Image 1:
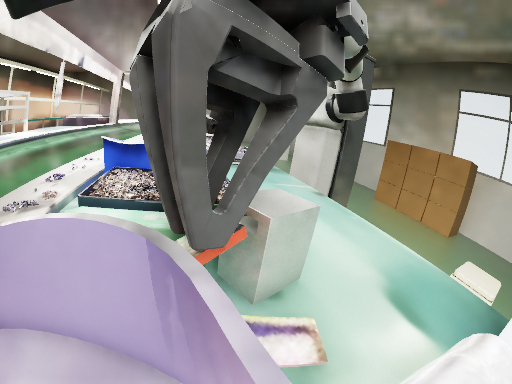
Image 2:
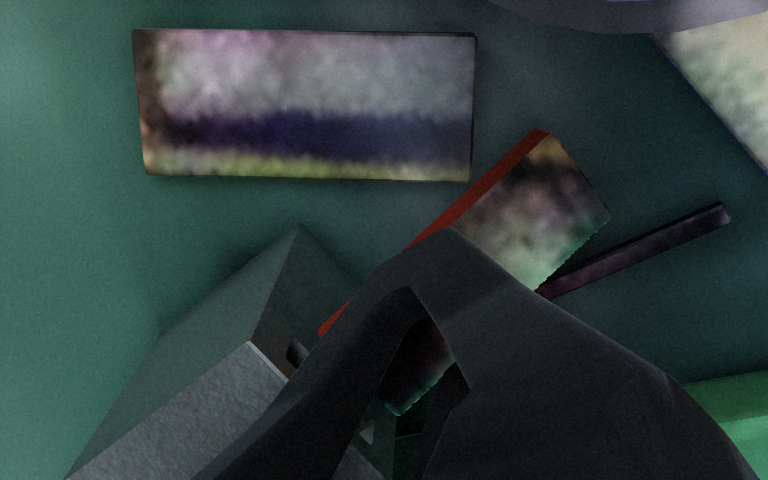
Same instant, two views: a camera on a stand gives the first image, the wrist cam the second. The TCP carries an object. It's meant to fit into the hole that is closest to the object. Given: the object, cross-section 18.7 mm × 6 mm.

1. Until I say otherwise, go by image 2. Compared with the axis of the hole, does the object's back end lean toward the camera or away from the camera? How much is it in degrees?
17° away
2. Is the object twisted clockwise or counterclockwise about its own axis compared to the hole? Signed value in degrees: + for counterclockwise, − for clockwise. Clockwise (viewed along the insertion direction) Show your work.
Across its leading end, its midline runs from (318, 338) to (393, 411)
Matched to the hole, that would run from (316, 334) to (395, 415)
So it's rolled about 10° counterclockwise
Answer: 10
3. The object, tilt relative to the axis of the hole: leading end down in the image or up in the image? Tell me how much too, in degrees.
7° down
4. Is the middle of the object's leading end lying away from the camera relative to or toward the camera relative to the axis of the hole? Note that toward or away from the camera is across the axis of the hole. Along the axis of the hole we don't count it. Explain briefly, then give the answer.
Image 2: leading end at (357, 375), hole at (331, 390)
Image 1: leading end at (234, 225), hole at (242, 220)
Let g be the gap along the axis, d the offset away from image 2's camera, and s the offset downward in image 2
s ≈ 0.4 mm
In image 2 it looks 4.5 mm out along the axis: 0.91 g + 0.42 d = 4.5
In image 1 it looks 1.6 mm across the axis (down is positive): 0.61 d - 0.8 s = 1.6
Solving: g = 3.5 mm, d = 3.1 mm
Answer: Away
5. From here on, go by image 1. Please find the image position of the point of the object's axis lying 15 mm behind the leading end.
(207, 241)
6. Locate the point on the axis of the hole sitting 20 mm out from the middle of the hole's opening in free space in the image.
(205, 227)
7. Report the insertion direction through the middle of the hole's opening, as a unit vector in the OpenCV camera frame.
[0.72, -0.08, 0.69]
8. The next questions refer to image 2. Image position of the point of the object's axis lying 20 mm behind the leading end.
(450, 288)
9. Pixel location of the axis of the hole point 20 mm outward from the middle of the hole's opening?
(433, 317)
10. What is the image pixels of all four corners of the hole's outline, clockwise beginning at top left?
(292, 334), (374, 420), (371, 446), (284, 357)
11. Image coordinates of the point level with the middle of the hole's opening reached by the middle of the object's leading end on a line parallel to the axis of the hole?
(340, 387)
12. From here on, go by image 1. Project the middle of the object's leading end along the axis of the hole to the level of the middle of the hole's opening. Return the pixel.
(239, 224)
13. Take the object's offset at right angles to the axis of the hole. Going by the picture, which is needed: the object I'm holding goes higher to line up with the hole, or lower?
higher
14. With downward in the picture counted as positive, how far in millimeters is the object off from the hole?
+1.6 mm
